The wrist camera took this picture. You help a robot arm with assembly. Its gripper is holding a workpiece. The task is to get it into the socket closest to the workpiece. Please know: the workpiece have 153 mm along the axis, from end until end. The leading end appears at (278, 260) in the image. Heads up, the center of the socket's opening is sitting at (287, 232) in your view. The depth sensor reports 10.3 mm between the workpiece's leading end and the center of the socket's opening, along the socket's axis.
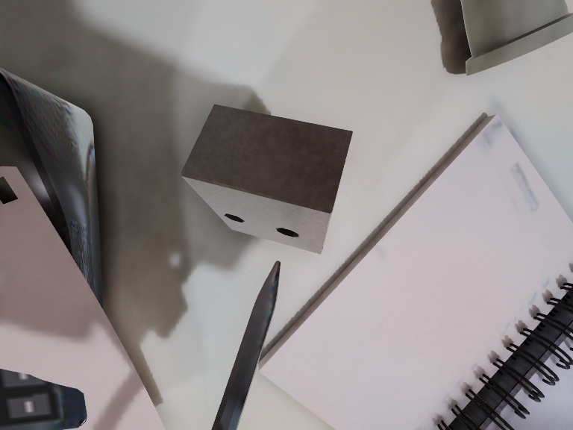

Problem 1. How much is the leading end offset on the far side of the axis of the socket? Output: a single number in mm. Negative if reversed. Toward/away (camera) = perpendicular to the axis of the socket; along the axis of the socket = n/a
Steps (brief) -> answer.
Leading end at (278, 260), socket at (287, 232)
Gap along the axis ≈ 10.3 mm
Pushed straight in, it lands at (286, 234)
Its miss has a component of 2.3 px away from the camera
Scale that way ≈ 0.65 px/mm
Offset = 2.3 / 0.65 = 3.5 mm
Answer: 3.5
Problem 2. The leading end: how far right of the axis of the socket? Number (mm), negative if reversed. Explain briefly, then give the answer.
Leading end at (278, 260), socket at (287, 232)
Gap along the axis ≈ 10.3 mm
Pushed straight in, it lands at (286, 234)
Its miss has a component of 0.0 px left
Scale that way ≈ 2.67 px/mm
Offset = 0.0 / 2.67 = 0.0 mm
Answer: 0.0
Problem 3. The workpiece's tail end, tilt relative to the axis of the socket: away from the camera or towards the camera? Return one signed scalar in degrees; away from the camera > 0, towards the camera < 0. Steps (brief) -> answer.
If it were straight, the workpiece would be seen about 82° from end-on
It's seen about 84° from end-on
Its tail end leans 84 - 82 = 2° away from the camera, so its leading end points towards the camera
Answer: 2
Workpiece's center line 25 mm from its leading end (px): (257, 331)
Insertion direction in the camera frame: [0.29, -0.91, 0.31]
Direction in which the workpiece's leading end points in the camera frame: [0.29, -0.92, 0.27]
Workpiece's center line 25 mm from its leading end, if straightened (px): (256, 331)
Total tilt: 2 degrees
